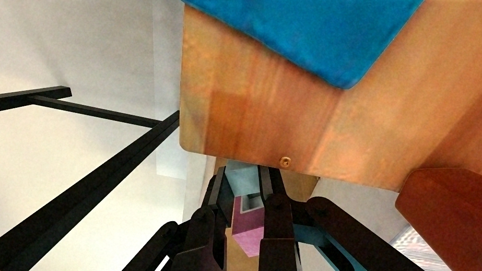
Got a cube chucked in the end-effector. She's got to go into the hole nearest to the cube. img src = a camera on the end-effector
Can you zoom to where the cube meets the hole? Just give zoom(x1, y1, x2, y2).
zoom(210, 140, 310, 240)
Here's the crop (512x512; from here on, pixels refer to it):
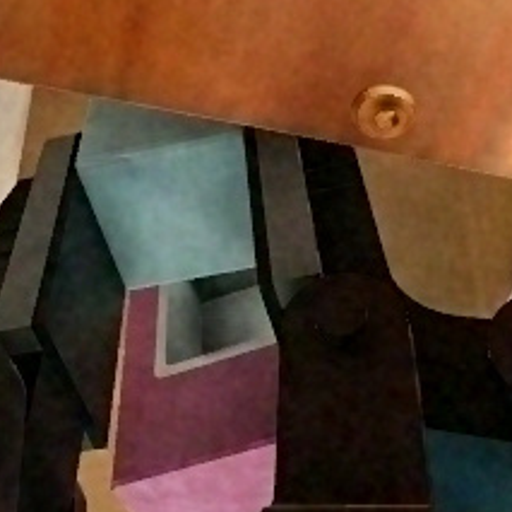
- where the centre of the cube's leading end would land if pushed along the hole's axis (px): [253, 306]
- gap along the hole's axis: 20 mm
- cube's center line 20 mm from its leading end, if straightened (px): [147, 127]
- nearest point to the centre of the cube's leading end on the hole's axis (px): [184, 202]
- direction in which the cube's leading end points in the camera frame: [0.29, 0.88, 0.39]

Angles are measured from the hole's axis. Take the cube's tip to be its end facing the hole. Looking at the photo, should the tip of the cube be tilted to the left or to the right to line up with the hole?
To the right.

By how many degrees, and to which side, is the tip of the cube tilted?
9° to the left
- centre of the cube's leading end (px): [204, 222]

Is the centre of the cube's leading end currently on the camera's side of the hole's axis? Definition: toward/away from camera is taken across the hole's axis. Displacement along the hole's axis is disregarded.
yes

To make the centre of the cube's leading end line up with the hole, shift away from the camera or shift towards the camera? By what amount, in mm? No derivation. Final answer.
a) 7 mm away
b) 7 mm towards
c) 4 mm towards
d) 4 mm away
a
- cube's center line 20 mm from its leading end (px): [168, 120]
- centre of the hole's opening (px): [232, 284]

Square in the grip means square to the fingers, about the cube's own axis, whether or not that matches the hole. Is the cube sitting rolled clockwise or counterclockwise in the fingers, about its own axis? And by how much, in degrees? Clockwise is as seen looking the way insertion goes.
0°
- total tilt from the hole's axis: 9°
